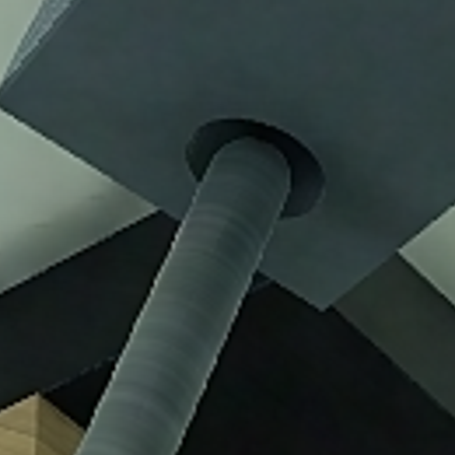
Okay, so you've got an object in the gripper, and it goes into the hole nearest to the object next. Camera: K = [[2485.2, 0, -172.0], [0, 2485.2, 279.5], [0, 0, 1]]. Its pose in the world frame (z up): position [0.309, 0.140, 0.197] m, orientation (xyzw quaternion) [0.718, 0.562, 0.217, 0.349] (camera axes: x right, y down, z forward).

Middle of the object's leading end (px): (261, 150)
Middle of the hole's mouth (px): (255, 169)
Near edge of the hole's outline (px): (273, 126)
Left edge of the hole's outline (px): (187, 141)
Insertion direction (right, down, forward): [0.40, -0.74, 0.53]
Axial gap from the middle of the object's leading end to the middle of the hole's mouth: 1.0 mm
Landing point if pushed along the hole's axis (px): (266, 140)
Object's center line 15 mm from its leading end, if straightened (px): (194, 304)
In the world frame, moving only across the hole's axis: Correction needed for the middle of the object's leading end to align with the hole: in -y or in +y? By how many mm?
1.3 mm -y
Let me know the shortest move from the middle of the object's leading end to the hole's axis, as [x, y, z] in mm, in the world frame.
[3.3, -1.3, -0.5]
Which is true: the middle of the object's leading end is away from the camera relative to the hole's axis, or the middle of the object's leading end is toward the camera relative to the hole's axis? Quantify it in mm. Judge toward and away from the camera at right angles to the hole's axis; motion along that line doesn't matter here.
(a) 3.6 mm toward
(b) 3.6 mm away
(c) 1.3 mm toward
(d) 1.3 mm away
a
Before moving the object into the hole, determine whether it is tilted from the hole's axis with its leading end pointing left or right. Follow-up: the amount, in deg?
0.4 deg right
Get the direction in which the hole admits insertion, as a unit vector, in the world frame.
[0.00, 0.34, -0.94]
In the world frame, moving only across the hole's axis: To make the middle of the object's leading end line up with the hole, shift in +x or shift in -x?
+x
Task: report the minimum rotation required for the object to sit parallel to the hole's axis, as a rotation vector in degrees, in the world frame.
[0, 0, 0]
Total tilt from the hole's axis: 0.4 deg
